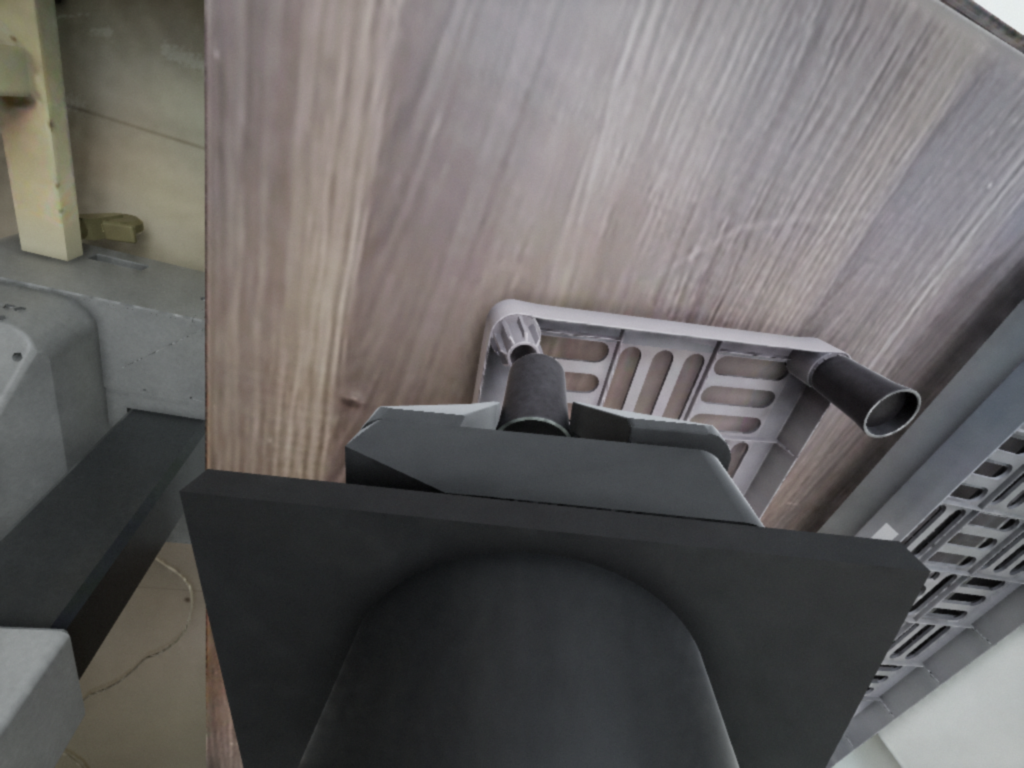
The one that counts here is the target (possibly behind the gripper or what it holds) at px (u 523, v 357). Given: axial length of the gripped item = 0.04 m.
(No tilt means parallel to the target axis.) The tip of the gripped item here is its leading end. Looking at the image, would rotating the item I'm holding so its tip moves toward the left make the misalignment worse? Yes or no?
No
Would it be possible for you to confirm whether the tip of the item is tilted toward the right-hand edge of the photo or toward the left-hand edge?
It is tilted toward the right-hand edge.
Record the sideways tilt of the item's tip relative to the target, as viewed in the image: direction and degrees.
Right, 14.9°
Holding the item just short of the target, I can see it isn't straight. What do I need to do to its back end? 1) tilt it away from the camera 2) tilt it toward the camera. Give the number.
2
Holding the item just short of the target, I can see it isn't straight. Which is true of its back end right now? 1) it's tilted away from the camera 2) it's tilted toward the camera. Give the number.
1
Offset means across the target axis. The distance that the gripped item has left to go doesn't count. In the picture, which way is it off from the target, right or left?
right
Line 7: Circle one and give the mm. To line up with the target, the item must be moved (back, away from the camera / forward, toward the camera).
Forward, toward the camera, 3 mm
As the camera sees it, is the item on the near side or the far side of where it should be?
the far side
